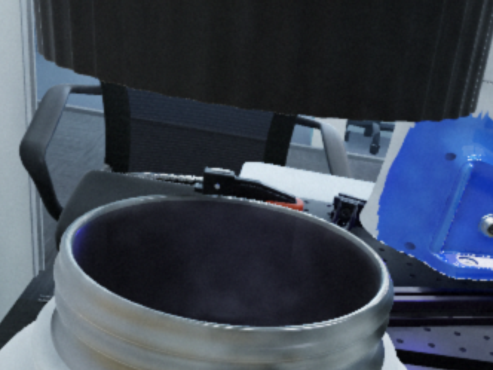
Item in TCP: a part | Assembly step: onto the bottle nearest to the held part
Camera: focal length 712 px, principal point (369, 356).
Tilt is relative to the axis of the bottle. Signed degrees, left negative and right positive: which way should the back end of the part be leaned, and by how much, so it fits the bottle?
+2.4°

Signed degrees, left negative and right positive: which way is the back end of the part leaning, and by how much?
-2.4°

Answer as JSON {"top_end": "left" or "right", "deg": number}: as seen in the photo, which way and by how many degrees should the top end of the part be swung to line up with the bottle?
{"top_end": "right", "deg": 2.4}

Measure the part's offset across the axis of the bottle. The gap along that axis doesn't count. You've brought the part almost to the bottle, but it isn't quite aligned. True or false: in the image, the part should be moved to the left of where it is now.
True

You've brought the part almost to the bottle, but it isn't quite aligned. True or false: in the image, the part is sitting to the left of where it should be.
False

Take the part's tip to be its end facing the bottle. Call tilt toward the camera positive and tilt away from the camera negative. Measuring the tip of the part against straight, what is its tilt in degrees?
+2.9°

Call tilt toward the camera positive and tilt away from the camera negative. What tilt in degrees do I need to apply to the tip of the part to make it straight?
-2.9°

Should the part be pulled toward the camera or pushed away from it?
pulled

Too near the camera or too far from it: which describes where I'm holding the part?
Too far from it.

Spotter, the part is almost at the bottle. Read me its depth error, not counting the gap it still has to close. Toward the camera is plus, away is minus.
-3.3 mm
